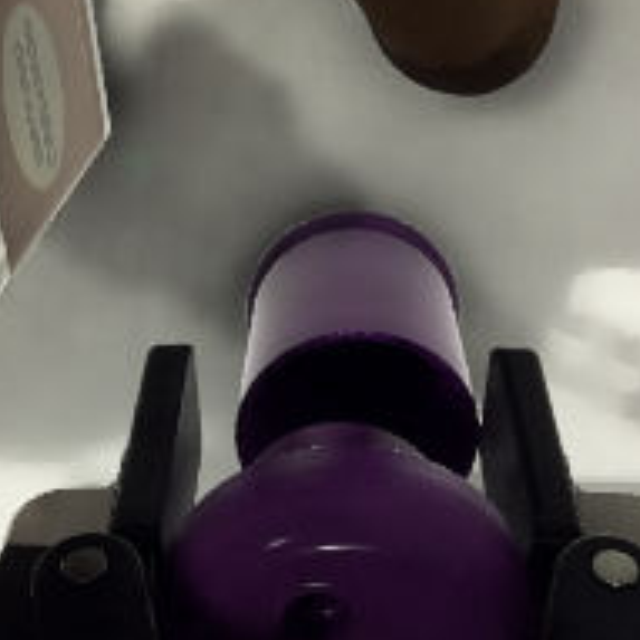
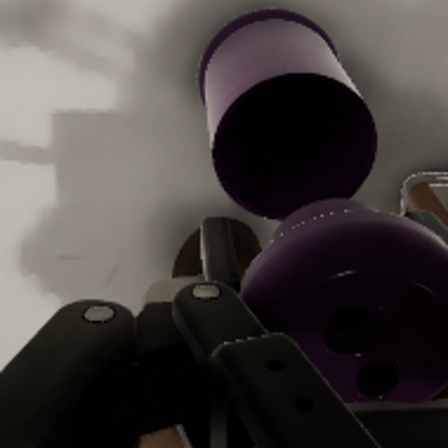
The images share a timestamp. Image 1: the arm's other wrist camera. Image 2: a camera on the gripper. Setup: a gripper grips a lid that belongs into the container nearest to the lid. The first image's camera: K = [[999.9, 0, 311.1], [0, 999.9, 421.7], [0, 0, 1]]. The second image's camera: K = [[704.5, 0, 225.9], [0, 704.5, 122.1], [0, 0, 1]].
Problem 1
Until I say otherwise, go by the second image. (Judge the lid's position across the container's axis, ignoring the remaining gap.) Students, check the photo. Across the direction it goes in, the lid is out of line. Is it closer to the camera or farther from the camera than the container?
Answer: Farther
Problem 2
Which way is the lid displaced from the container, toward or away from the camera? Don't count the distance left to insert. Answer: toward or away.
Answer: away
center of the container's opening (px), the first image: (357, 441)
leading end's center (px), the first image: (339, 509)
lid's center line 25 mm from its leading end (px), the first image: (344, 634)
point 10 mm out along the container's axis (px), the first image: (358, 473)
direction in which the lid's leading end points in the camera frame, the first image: [0.00, -0.53, 0.85]
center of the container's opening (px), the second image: (295, 150)
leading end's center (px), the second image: (332, 255)
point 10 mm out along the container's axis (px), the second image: (302, 169)
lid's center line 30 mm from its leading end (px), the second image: (363, 352)
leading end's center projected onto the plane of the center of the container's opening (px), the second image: (306, 182)
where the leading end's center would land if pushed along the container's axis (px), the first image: (338, 393)
